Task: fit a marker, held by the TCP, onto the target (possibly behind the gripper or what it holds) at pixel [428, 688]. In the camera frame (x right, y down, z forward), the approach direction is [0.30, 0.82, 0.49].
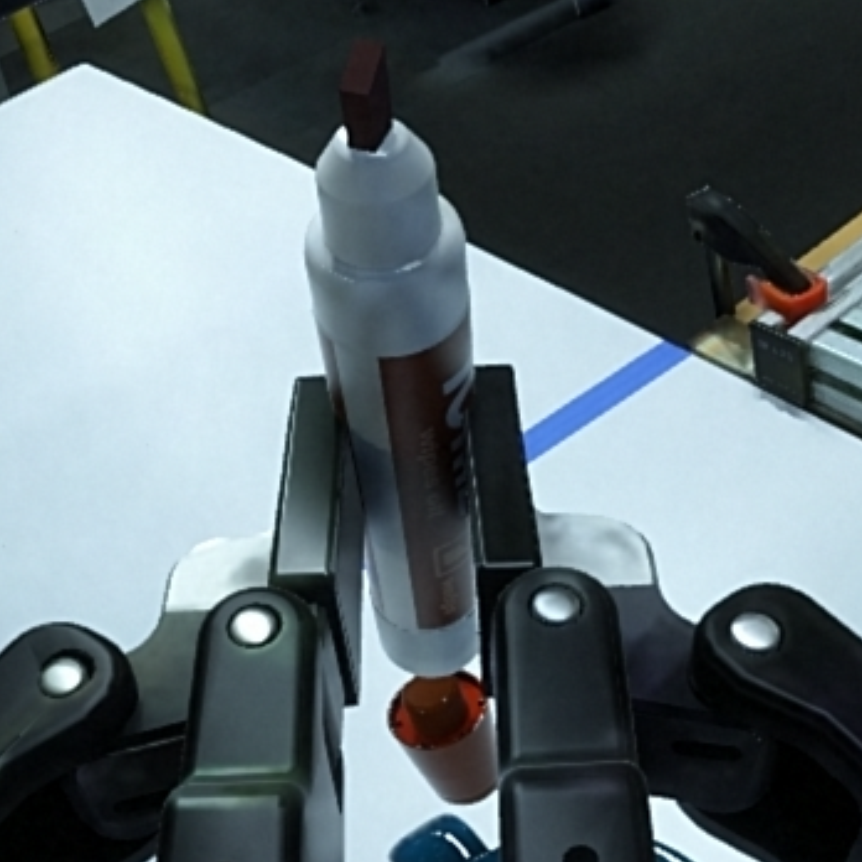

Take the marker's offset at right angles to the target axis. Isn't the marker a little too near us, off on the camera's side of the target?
Yes
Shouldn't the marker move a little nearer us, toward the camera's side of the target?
No
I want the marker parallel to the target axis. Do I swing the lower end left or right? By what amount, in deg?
7° right
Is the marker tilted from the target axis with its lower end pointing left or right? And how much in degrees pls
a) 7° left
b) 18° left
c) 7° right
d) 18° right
a
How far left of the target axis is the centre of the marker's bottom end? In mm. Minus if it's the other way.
-5
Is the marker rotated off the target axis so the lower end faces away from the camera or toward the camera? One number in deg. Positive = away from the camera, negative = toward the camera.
19
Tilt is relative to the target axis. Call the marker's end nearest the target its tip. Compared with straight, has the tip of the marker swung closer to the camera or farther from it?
farther
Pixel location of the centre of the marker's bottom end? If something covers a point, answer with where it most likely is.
(432, 629)
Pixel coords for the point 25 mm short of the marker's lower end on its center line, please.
(423, 554)
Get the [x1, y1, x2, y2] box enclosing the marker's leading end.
[378, 582, 486, 678]
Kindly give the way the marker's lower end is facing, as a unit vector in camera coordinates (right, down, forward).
[0.09, 0.67, 0.74]
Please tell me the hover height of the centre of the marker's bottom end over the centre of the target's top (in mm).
15
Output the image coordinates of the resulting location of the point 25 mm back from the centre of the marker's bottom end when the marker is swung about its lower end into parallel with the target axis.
(388, 522)
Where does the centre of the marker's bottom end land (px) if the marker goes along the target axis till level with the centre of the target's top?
(455, 683)
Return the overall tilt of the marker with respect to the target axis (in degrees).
21
